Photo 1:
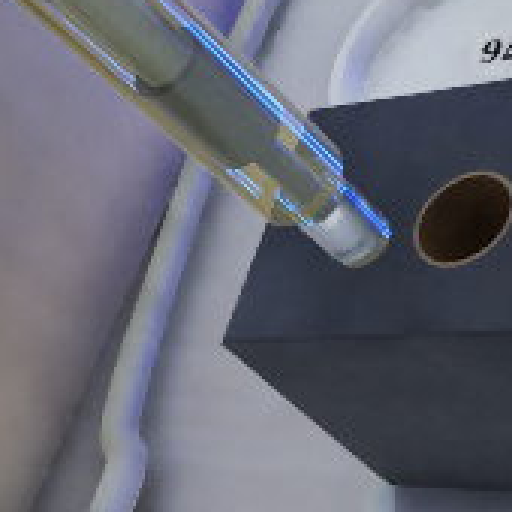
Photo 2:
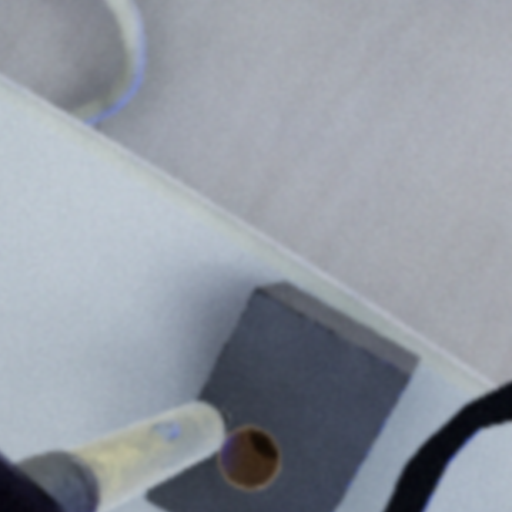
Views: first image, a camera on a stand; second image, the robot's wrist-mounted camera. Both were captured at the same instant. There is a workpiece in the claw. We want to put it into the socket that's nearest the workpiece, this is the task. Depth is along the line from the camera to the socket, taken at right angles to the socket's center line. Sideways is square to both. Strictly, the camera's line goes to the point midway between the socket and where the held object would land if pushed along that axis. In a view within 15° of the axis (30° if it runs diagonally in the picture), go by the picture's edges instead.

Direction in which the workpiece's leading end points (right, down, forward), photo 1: [0.54, 0.49, 0.69]
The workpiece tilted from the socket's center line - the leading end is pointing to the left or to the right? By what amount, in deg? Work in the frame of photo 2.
Right, 2.6°
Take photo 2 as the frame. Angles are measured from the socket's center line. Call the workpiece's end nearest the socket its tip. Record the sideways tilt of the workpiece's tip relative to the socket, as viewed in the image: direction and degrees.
Right, 2.6°
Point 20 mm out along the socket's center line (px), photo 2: [229, 477]
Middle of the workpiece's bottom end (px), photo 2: [214, 422]
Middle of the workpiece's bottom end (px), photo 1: [364, 241]
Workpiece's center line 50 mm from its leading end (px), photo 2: [129, 461]
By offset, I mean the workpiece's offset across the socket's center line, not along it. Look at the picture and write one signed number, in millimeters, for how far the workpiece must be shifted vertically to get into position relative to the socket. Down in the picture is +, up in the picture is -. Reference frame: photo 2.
+7.7 mm
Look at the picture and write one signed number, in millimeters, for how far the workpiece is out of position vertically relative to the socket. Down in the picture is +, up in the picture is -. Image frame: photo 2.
-7.7 mm
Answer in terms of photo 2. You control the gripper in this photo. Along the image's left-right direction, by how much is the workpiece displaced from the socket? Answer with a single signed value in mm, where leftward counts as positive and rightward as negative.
+5.1 mm
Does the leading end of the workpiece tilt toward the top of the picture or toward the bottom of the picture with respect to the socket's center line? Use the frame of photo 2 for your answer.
Down
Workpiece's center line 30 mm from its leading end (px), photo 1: [171, 64]
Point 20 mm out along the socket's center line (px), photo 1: [362, 100]
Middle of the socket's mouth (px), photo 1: [463, 218]
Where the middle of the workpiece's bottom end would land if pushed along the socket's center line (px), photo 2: [223, 416]
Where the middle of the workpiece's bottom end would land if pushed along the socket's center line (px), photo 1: [407, 286]
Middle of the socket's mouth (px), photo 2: [249, 458]
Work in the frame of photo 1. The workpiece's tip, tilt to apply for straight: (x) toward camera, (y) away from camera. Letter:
x
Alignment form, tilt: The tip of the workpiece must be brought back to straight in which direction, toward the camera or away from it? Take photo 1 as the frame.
The tip must be brought back 1.8° toward the camera.
